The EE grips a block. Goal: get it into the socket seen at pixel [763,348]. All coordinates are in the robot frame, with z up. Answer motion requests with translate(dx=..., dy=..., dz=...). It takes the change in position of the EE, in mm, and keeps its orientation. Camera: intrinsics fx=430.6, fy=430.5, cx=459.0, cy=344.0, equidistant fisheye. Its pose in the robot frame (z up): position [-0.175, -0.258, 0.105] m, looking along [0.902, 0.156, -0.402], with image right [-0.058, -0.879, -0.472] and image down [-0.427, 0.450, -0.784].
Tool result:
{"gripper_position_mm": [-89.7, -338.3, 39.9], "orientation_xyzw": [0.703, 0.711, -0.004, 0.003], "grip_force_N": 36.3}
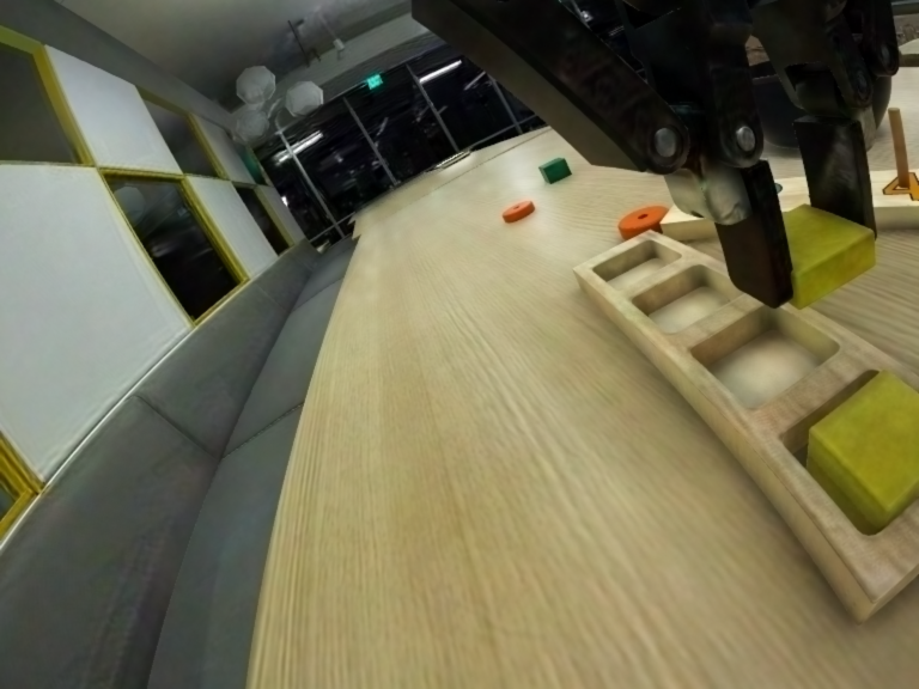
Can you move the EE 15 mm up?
translate(dx=0.0, dy=0.0, dz=15.0)

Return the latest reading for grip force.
36.3 N

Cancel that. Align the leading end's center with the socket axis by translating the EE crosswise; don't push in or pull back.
translate(dx=8.6, dy=14.7, dz=0.0)
